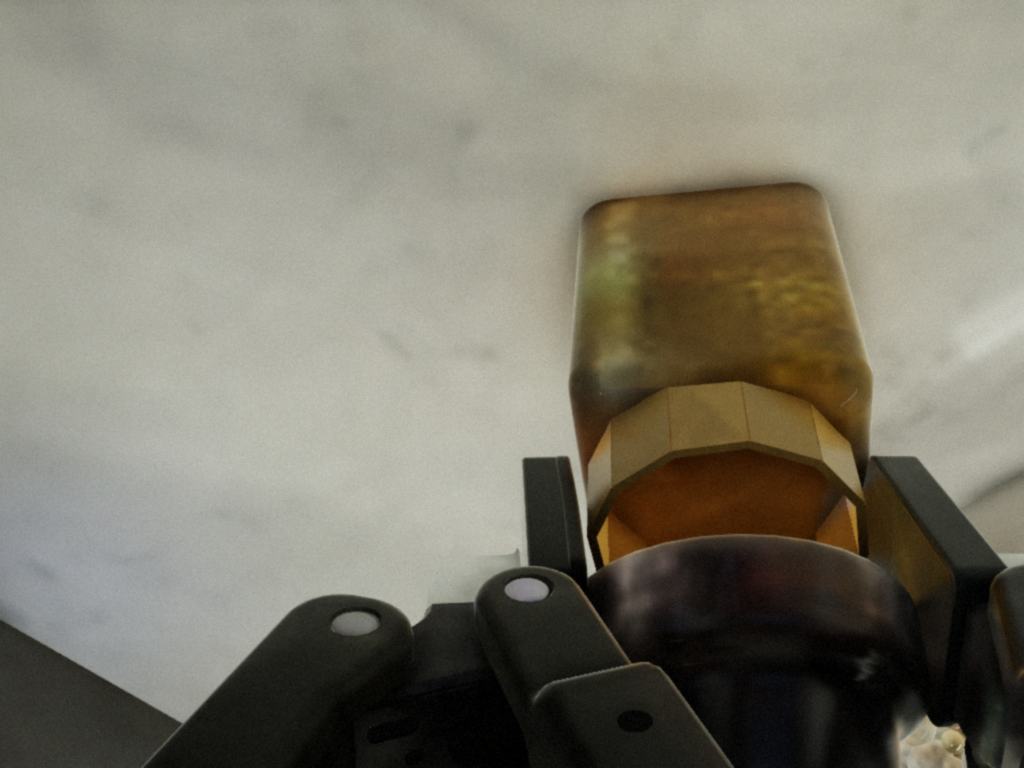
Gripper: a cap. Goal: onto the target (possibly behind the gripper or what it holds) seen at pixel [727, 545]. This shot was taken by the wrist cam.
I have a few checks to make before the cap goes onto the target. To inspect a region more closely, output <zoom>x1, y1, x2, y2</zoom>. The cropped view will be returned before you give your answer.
<zoom>510, 298, 980, 768</zoom>
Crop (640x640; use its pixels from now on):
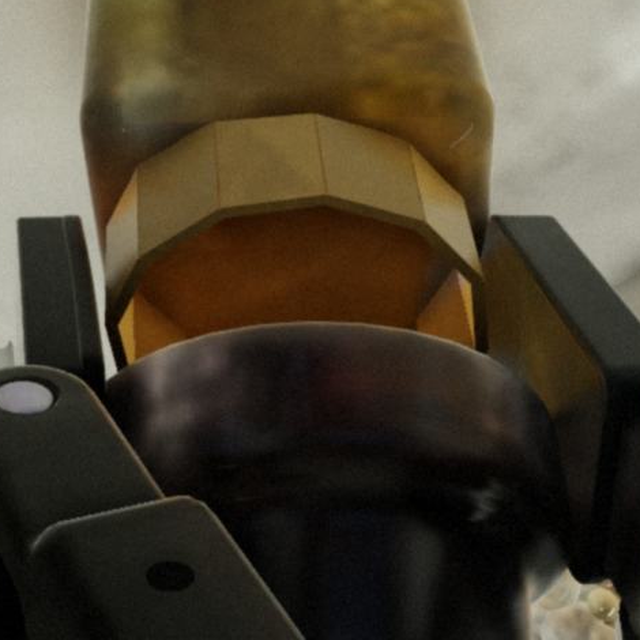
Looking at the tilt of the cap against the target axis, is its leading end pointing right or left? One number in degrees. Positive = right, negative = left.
2
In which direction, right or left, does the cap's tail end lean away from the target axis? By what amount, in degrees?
Left, 2°
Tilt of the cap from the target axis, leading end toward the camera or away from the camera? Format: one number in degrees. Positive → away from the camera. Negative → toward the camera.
-10
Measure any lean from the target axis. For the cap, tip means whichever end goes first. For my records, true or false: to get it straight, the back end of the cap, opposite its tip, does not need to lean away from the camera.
True
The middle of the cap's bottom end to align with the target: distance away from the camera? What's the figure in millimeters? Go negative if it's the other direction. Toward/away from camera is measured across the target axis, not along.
-3
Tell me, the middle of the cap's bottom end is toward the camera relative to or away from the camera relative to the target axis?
Away
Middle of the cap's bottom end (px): [305, 429]
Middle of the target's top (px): [296, 337]
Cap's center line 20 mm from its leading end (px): [320, 626]
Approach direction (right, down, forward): [0.06, -0.62, 0.78]
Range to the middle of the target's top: 16.2 cm
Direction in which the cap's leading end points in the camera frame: [0.06, -0.76, 0.65]
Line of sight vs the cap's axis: 61°
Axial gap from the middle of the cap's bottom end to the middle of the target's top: 9 mm
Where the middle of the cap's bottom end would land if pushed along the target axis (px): [297, 359]
